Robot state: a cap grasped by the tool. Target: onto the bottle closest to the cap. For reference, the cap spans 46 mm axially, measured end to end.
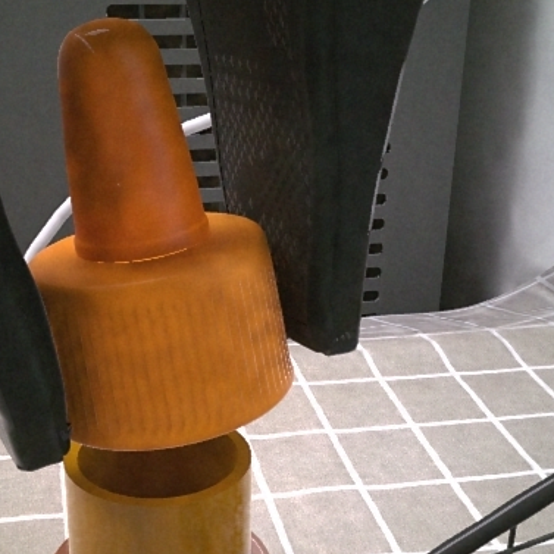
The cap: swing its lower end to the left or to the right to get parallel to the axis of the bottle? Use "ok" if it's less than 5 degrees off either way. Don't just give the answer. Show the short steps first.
Lower end at [172, 392]
30 mm back along its center line: [129, 161]
If it were straight, that would be at [169, 161]
The difference has a component of 39.6 px to the left
At about 8.63 px/mm, that's 39.6 / 8.63 = 4.6 mm
Its top leans asin(4.6 / 30) = 9° that way, so its lower end points to the right
Answer: left
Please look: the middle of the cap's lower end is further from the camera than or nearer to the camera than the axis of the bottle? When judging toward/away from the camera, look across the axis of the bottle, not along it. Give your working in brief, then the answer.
Lower end at [172, 392], bottle at [158, 454]
Gap along the axis ≈ 10.3 mm
Pushed straight on, it lands at [173, 461]
Its miss has a component of 7.9 px nearer to the camera
Scale that way ≈ 3.84 px/mm
Offset = 7.9 / 3.84 = 2.1 mm
Answer: nearer
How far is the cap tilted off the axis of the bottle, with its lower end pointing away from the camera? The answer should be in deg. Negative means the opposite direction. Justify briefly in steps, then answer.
If it were straight, the cap would be seen about 63° from end-on
It's seen about 66° from end-on
Its top leans 66 - 63 = 3° further from the camera, so its lower end points nearer to the camera
Answer: -3
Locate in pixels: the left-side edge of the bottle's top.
[62, 456]
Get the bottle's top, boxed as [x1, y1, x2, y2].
[64, 410, 251, 505]
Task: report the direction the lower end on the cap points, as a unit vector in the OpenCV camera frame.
[0.13, 0.92, 0.38]
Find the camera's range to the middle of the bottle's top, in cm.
13.8 cm
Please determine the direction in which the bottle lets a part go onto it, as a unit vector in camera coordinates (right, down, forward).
[-0.02, 0.91, 0.41]
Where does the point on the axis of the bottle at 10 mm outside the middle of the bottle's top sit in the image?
[157, 387]
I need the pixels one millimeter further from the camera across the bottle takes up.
3.8
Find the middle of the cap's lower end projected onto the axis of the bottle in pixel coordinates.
[157, 385]
